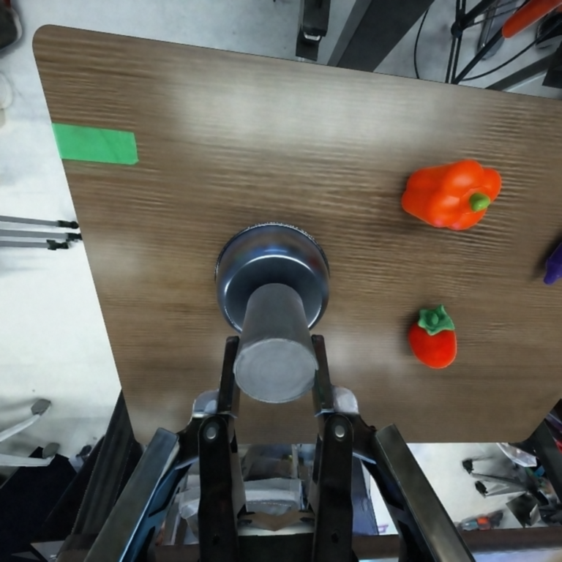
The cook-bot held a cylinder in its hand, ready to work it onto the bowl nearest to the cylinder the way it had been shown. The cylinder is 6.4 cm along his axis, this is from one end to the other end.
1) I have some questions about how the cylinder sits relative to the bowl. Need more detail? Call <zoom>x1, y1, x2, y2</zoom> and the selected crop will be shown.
<zoom>180, 220, 370, 410</zoom>
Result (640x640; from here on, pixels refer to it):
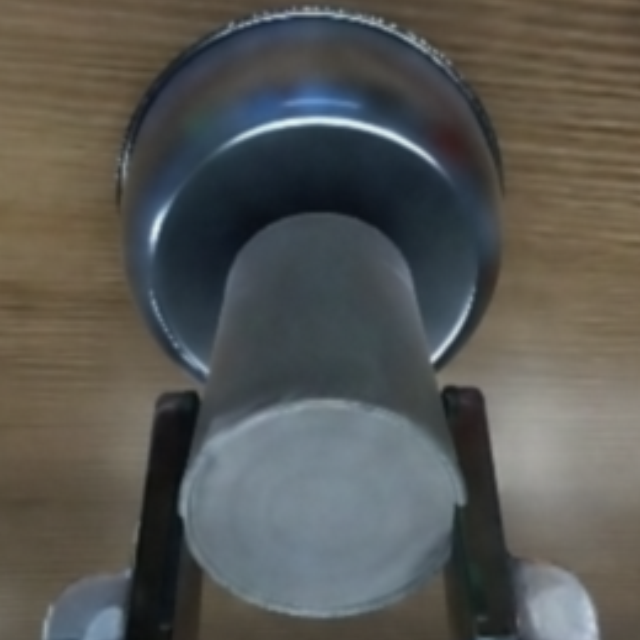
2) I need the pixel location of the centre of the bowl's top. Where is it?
(316, 279)
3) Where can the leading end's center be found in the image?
(319, 297)
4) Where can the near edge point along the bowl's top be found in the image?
(306, 114)
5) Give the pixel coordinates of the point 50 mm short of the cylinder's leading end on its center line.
(322, 452)
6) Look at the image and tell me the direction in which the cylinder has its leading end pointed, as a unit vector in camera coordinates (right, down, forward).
[-0.03, -0.39, 0.92]
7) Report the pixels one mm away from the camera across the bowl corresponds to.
3.6
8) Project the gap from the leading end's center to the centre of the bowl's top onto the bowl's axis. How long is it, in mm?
15 mm
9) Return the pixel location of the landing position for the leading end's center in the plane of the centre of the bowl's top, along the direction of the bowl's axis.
(317, 266)
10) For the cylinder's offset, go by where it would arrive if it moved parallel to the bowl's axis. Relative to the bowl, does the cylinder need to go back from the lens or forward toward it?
Back from the lens, 3 mm.
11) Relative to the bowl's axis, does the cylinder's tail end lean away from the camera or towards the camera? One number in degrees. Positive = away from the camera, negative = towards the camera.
0
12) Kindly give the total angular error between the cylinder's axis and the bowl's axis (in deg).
1 degree
